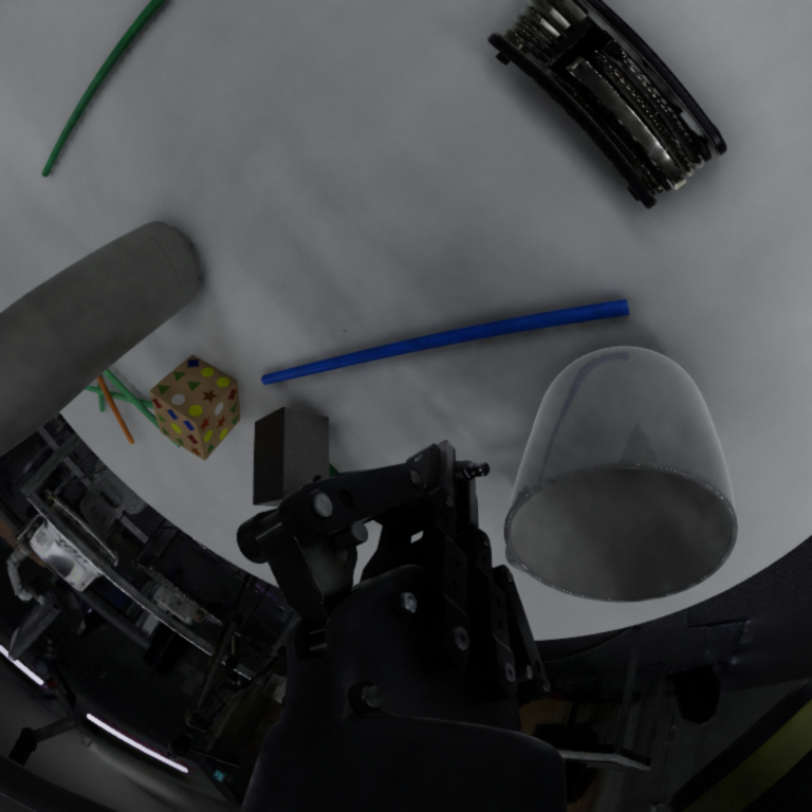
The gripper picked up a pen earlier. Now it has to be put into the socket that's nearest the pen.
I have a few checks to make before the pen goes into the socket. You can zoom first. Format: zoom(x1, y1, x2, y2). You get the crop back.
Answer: zoom(280, 430, 390, 540)
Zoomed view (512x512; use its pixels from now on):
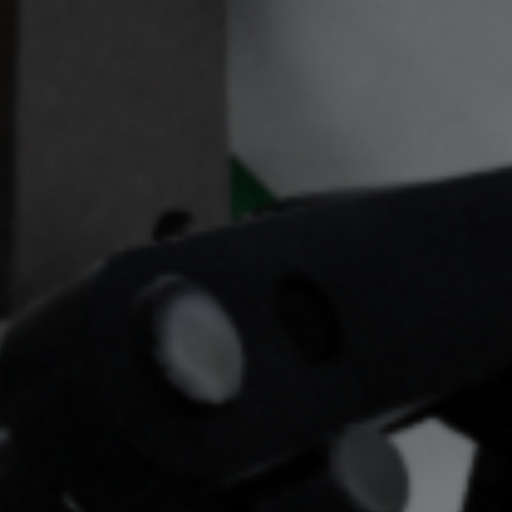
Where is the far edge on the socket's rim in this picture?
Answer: (205, 235)
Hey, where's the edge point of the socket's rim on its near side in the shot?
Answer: (153, 248)
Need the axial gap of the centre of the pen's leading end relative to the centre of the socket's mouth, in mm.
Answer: 18 mm
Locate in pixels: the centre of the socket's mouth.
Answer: (179, 242)
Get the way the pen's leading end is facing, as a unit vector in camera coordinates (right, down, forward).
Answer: [-0.59, 0.17, 0.79]
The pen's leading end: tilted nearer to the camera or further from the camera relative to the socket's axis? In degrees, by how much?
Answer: Unclear from this view: somewhere between 10 degrees nearer and 24 degrees further. A closer look or another angle would help.
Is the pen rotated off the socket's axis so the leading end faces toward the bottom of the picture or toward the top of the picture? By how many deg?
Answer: Unclear from this view: probably between 21 degrees up and 13 degrees down. A closer look or another angle would help.
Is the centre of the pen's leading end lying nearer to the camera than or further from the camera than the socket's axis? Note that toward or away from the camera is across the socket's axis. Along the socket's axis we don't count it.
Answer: nearer
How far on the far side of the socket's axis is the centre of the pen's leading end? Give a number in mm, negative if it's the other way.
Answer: -2
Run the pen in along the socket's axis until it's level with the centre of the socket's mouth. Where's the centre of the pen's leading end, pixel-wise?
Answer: (169, 243)
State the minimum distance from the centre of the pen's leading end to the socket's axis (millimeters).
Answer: 2 mm
